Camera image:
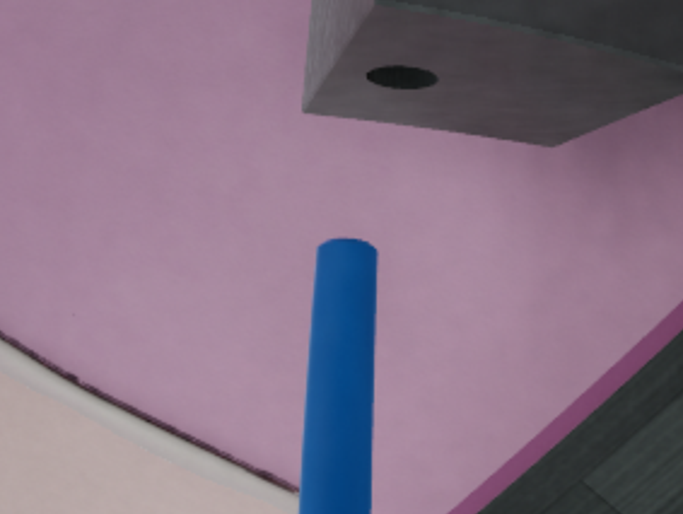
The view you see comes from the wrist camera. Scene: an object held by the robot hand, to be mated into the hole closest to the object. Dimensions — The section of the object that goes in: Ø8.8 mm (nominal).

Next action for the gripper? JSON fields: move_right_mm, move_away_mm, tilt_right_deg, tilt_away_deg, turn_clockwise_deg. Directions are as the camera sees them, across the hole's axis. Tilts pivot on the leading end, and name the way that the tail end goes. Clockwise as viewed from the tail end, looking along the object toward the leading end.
{"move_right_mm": 5.7, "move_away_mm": 2.3, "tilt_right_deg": 0, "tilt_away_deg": 9, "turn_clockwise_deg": 0}
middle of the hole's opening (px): [402, 78]
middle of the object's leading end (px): [347, 244]
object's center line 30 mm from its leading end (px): [335, 484]
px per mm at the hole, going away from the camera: 2.4
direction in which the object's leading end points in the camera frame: [0.04, -0.99, 0.10]
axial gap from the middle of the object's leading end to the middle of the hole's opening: 23.2 mm
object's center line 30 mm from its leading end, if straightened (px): [335, 480]
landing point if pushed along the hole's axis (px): [359, 69]
